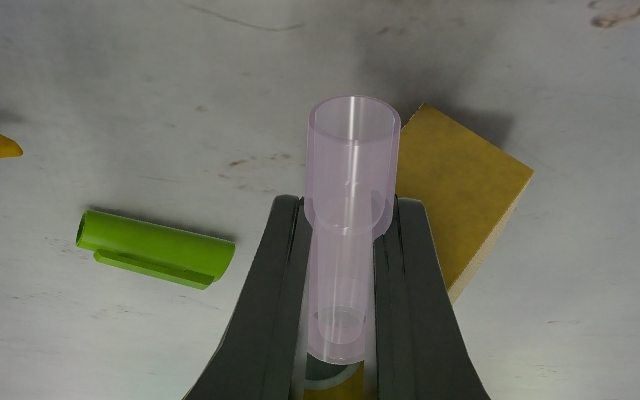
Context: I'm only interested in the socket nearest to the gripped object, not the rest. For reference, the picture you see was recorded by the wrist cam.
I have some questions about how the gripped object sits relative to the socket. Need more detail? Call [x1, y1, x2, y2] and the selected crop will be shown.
[170, 10, 560, 400]
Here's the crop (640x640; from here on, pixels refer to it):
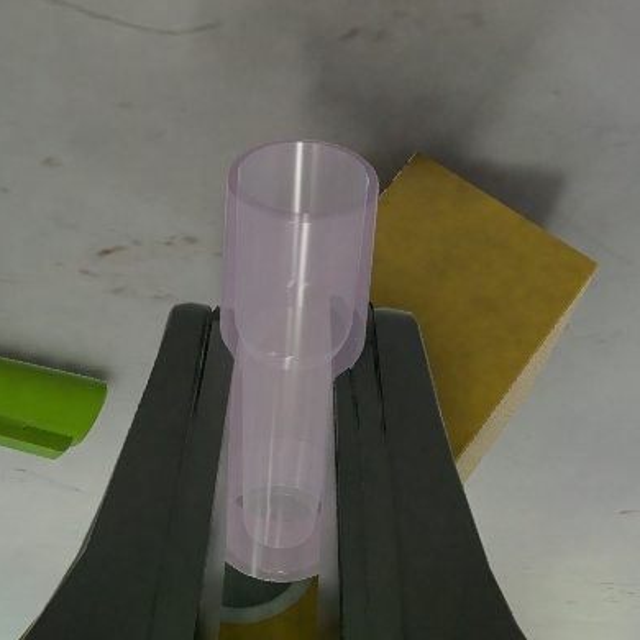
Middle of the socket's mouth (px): (239, 538)
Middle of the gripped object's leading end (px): (278, 529)
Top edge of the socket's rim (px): (239, 472)
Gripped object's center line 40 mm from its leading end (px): (303, 176)
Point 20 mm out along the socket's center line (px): (233, 484)
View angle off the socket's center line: 13°
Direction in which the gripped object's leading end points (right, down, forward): [-0.03, 0.78, 0.62]

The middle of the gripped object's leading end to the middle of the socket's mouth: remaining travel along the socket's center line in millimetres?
Unclear from nearly end-on: roughly 2 to 16 mm. A look from the side would help.
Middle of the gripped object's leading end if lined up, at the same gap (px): (238, 525)
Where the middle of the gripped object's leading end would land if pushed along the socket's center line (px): (278, 542)
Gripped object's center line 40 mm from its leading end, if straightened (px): (281, 387)

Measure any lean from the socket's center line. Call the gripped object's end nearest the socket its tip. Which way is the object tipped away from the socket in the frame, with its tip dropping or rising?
dropping

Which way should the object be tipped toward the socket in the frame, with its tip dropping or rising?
rising

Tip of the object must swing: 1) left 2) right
2

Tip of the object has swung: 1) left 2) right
1
